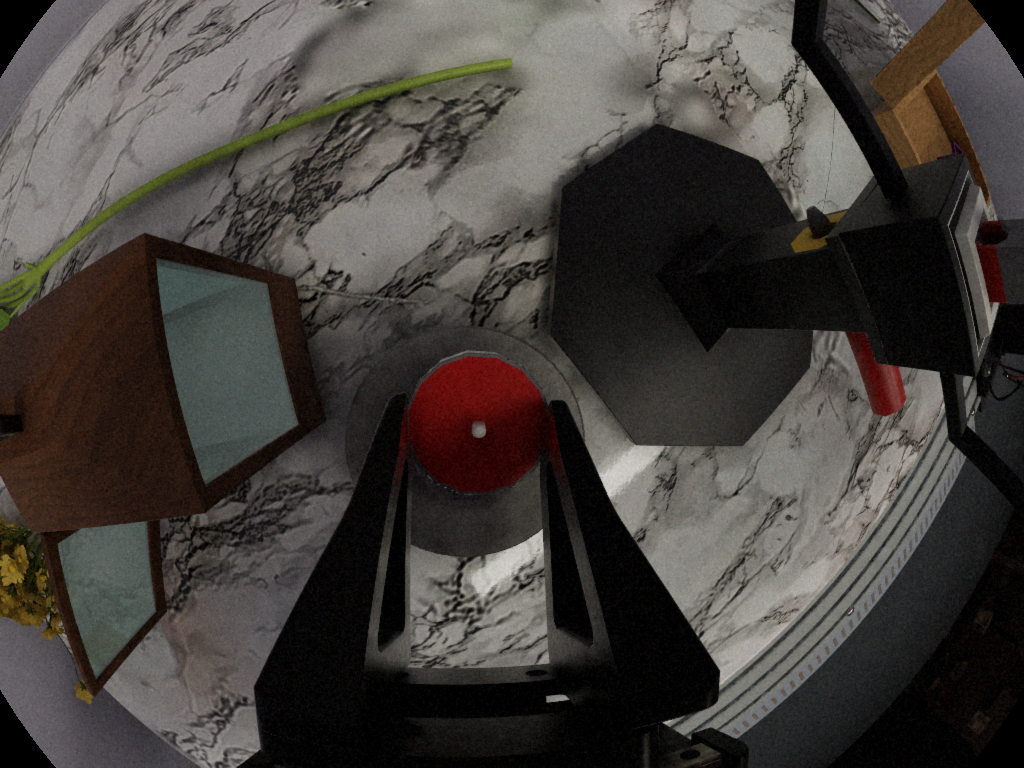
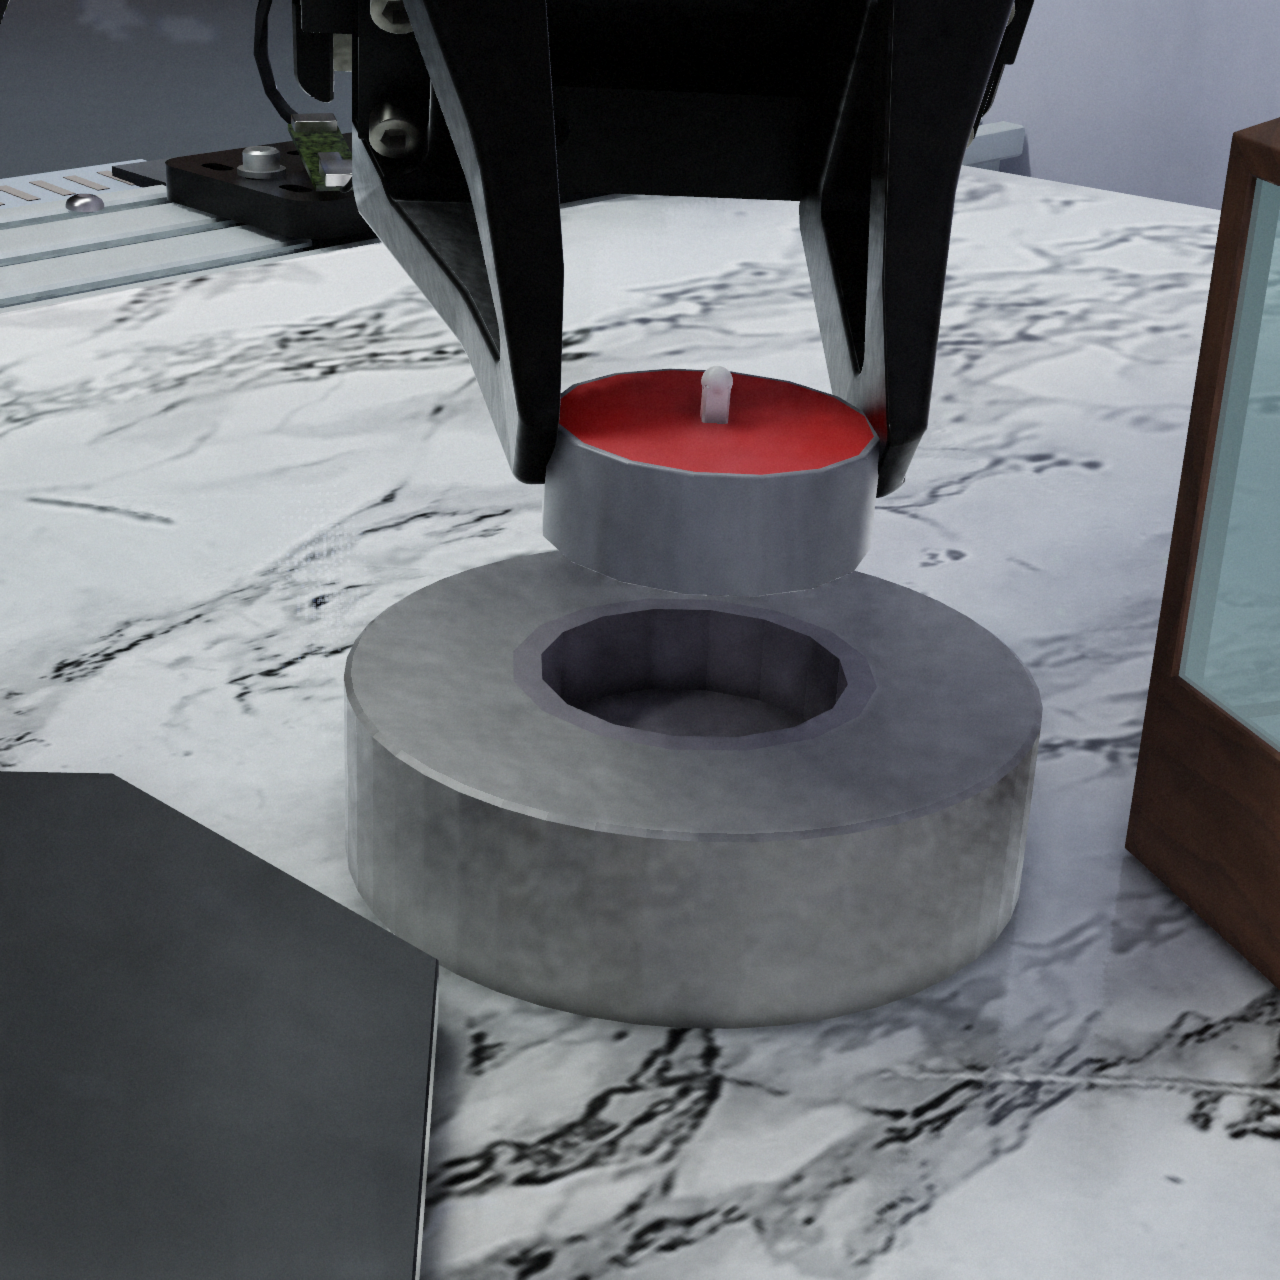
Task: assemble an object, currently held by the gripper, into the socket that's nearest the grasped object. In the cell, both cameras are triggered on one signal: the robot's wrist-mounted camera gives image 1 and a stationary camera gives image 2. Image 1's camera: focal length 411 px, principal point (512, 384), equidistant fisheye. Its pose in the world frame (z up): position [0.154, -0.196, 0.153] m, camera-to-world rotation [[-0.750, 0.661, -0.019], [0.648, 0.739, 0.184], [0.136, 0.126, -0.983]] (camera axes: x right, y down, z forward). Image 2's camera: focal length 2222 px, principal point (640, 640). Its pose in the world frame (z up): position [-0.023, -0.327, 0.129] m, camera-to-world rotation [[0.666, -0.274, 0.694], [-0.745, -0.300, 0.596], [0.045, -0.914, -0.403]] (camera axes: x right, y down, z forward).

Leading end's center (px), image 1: (476, 416)
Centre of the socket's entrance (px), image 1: (465, 450)
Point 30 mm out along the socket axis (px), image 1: (468, 479)
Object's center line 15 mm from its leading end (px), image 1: (478, 427)
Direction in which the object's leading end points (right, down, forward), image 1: [-0.12, -0.12, 0.99]
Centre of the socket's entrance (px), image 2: (693, 669)
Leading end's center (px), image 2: (704, 532)
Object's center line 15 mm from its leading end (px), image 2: (714, 410)
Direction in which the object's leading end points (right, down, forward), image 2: [-0.07, 0.91, 0.41]
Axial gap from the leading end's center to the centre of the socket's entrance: 26 mm
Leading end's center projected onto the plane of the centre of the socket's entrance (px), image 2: (692, 731)
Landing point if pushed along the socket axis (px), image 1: (472, 401)
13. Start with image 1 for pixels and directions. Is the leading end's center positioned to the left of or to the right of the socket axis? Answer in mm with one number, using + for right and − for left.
3
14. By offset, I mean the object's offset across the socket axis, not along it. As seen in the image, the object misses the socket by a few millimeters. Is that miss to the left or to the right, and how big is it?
To the right, 3 mm
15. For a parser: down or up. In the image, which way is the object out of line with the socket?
up
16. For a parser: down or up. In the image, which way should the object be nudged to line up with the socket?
down
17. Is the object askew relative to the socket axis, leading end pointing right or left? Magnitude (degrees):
Right, 1°
